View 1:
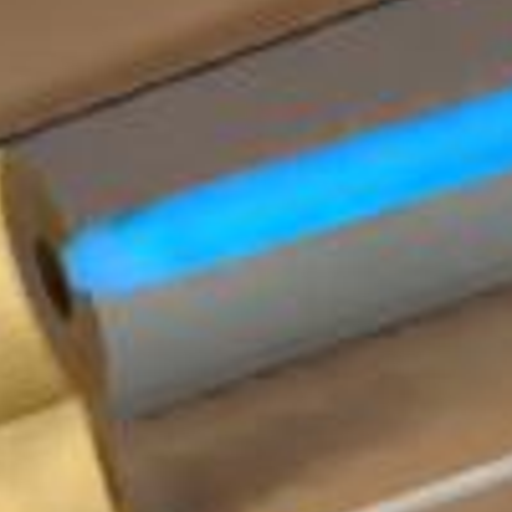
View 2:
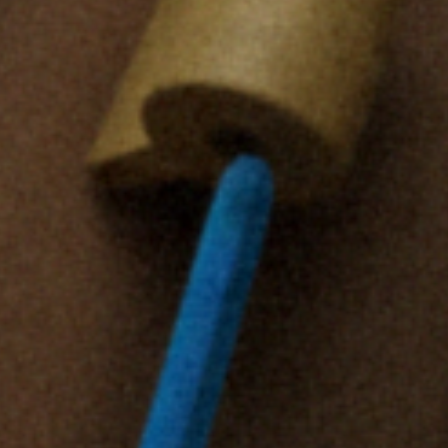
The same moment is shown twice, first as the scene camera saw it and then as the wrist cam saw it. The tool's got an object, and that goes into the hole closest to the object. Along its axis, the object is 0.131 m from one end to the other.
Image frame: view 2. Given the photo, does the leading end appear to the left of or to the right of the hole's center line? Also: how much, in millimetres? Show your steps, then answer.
Leading end at (254, 161), hole at (239, 146)
Gap along the axis ≈ 0.7 mm
Pushed straight in, it lands at (256, 155)
Its miss has a component of 19.3 px to the right
Scale that way ≈ 10.3 px/mm
Offset = 19.3 / 10.3 = 1.9 mm
Answer: Right, 1.9 mm
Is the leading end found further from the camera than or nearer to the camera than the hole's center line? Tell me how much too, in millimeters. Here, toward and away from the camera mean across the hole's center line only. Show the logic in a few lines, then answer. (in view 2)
View 2: leading end at (254, 161), hole at (239, 146)
View 1: leading end at (66, 269), hole at (53, 278)
Let g be the gap along the axis, d the offset away from view 2's camera, and s the offset to the right in view 2
s ≈ 1.9 mm
In view 2 it looks 0.8 mm out along the axis: 0.88 g + 0.48 d = 0.8
In view 1 it looks -0.3 mm across the axis (down is positive): 0.93 d - 0.37 s = -0.3
Solving: g = 0.7 mm, d = 0.4 mm
Answer: Further, 0.4 mm
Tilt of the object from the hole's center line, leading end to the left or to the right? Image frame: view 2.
Left
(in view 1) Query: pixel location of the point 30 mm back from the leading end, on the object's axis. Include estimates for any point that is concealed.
(445, 147)
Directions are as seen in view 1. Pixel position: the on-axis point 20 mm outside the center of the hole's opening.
(299, 187)
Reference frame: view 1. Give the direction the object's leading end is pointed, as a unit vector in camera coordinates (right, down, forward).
[-0.95, 0.31, 0.10]
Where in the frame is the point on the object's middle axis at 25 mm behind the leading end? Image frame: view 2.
(186, 398)
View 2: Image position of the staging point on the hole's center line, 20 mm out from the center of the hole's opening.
(169, 320)
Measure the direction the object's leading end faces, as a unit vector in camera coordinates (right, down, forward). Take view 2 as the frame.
[0.29, -0.86, 0.41]
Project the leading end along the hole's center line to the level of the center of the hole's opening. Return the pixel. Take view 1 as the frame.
(57, 272)
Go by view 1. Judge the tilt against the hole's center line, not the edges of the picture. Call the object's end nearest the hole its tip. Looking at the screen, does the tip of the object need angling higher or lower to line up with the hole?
Lower
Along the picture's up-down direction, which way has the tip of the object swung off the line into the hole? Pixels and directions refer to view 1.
Upward
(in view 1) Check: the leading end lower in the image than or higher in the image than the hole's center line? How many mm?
Higher, 0.3 mm
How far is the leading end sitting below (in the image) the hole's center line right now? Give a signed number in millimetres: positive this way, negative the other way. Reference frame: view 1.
-0.3
